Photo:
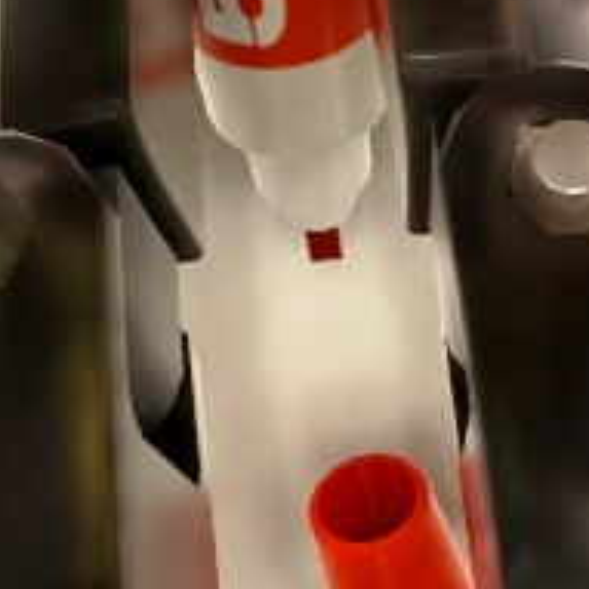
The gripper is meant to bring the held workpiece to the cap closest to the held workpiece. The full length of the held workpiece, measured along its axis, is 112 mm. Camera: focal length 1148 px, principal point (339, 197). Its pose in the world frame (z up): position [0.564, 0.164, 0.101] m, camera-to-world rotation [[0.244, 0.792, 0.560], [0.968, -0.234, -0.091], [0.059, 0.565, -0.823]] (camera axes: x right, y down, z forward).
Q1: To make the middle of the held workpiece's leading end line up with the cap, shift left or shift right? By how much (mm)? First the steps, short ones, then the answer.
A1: Leading end at (325, 249), cap at (367, 500)
Gap along the axis ≈ 35.8 mm
Pushed straight in, it lands at (401, 479)
Its miss has a component of 38.8 px right
Scale that way ≈ 8.47 px/mm
Offset = 38.8 / 8.47 = 4.6 mm
=> left, 4.6 mm

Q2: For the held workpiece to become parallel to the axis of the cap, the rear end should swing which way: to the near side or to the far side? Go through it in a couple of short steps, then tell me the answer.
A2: If it were straight, the held workpiece would be seen about 54° from end-on
It's seen about 40° from end-on
Its rear end leans 54 - 40 = 14° to the near side, so its leading end points to the far side
=> far side

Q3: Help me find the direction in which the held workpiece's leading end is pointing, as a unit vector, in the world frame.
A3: [0.97, -0.12, -0.22]

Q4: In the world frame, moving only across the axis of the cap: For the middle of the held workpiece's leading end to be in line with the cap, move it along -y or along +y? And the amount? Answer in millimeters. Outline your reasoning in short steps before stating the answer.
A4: Move right ≈ -4.6 mm, along [0.00, 0.99, -0.16]
Move to the far side ≈ -1.2 mm, along [0.00, -0.16, -0.99]
y: -4.6 × 0.99 + -1.2 × -0.16 = -4.4 mm
=> -y, 4.4 mm

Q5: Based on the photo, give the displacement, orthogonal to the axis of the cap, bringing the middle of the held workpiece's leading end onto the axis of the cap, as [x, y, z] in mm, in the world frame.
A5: [0.0, -4.3, 1.9]

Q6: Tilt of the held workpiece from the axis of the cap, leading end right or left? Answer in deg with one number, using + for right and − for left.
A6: -5

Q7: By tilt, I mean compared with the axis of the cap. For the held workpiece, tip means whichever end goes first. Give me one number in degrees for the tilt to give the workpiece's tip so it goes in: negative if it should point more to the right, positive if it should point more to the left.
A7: -5°

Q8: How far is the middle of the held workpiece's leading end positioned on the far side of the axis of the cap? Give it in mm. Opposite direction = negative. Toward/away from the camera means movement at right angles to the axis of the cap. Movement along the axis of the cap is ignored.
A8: 1.2

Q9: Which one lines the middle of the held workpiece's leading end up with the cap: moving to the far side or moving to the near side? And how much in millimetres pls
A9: near side, 1.2 mm

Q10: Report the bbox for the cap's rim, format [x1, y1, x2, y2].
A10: [318, 460, 417, 542]

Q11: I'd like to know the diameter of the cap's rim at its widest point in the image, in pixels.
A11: 102 px

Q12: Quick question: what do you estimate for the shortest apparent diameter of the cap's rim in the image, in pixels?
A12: 79 px

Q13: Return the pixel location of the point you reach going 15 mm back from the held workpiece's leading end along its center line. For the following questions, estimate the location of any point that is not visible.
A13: (307, 145)

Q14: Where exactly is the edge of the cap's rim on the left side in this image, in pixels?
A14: (318, 517)

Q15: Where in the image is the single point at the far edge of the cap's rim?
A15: (355, 463)

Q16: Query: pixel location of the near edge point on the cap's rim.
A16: (379, 539)

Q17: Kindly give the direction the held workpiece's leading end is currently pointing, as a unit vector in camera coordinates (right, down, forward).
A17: [0.10, 0.67, 0.73]

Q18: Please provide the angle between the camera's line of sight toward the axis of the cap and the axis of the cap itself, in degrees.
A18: 41 degrees

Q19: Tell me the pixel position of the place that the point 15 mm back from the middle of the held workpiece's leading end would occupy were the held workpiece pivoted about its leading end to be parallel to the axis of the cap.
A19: (285, 127)

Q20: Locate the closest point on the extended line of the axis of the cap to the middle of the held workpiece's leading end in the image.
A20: (285, 270)
